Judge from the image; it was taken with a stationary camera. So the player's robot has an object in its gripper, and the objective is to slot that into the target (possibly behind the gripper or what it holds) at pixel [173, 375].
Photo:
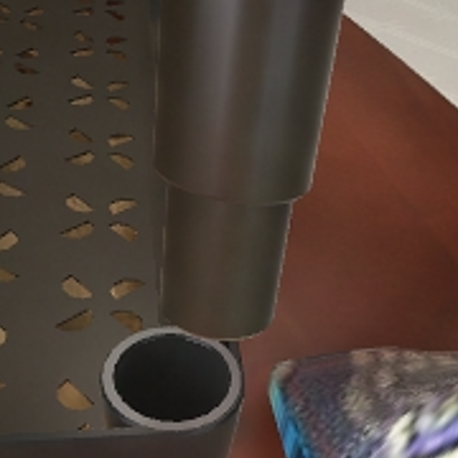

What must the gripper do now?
Tilt the object's back end 14° toward the camera, pivoting on its lower end. Shift the object 4.6 mm left and 2.5 mm toward the camera. Then push it straight in.
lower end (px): (217, 312)
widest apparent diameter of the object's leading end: 114 px
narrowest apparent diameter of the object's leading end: 56 px
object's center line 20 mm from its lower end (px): (236, 148)
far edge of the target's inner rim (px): (178, 335)
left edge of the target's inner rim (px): (116, 370)
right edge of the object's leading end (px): (272, 318)
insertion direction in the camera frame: [-0.21, 0.66, 0.73]
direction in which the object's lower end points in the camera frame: [-0.19, 0.82, 0.54]
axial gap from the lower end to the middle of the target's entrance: 9.6 mm
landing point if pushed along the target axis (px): (210, 364)
